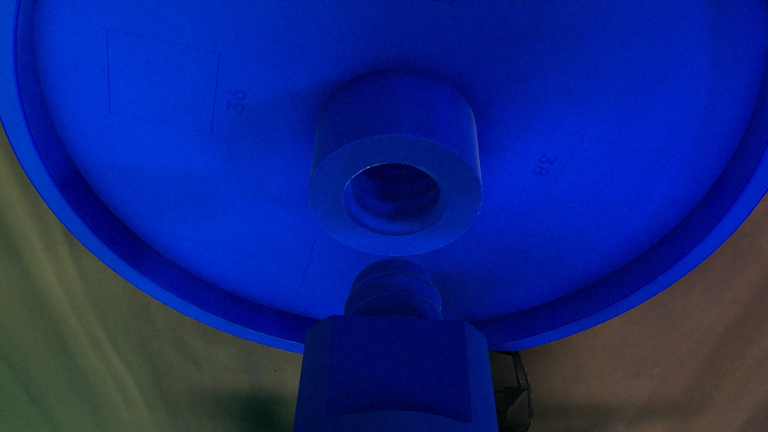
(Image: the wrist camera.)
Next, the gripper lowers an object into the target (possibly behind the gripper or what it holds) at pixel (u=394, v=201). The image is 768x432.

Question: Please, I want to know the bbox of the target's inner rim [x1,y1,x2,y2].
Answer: [342, 163, 446, 235]
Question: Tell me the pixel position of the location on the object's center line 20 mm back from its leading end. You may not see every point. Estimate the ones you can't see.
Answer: (393, 349)
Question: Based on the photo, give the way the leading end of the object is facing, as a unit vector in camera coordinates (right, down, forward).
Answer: [0.01, -0.65, 0.76]
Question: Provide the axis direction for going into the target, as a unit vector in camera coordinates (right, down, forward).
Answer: [0.02, -0.73, 0.68]
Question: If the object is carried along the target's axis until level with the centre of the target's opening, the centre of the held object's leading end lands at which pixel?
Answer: (394, 214)
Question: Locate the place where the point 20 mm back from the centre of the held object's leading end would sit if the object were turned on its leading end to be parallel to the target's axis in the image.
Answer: (392, 355)
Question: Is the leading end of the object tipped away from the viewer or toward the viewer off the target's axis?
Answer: away
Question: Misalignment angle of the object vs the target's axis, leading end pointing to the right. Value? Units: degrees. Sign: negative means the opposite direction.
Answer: -0.5
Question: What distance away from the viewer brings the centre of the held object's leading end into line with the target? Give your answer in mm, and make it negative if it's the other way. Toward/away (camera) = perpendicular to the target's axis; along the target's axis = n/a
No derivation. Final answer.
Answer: -4.5
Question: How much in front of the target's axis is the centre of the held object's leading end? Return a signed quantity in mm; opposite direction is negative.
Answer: -4.5
